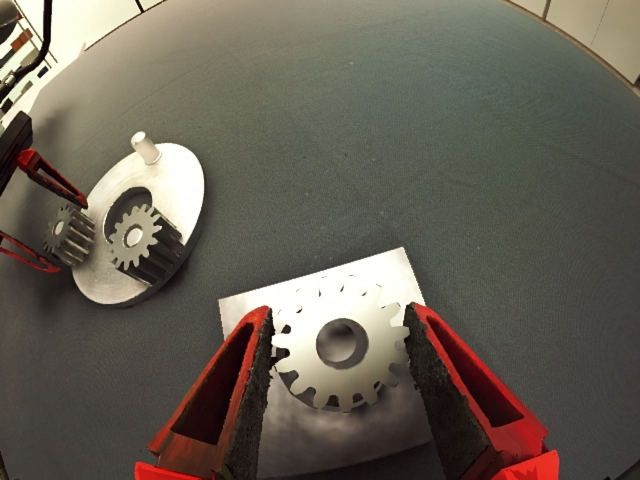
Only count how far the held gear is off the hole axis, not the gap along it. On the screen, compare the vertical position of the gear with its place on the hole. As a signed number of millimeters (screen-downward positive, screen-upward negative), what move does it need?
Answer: +4.5 mm
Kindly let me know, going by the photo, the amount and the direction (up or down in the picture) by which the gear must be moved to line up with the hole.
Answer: Down, 4.5 mm
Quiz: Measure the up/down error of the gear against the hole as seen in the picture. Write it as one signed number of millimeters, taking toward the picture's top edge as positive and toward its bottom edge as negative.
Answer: +4.5 mm
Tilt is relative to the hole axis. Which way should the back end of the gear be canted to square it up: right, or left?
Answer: It should be canted left.
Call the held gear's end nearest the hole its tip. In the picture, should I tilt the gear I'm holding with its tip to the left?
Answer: No
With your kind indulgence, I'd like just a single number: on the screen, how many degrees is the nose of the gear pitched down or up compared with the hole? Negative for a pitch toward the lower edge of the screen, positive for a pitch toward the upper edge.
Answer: +7°
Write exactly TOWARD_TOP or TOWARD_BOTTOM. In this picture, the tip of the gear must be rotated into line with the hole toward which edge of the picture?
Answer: TOWARD_BOTTOM
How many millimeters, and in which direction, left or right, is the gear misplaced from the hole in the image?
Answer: 2.0 mm, right
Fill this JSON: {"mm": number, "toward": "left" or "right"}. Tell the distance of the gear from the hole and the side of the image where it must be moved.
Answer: {"mm": 2.0, "toward": "left"}
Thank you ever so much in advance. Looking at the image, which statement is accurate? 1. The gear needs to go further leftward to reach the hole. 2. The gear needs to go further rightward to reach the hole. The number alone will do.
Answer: 1
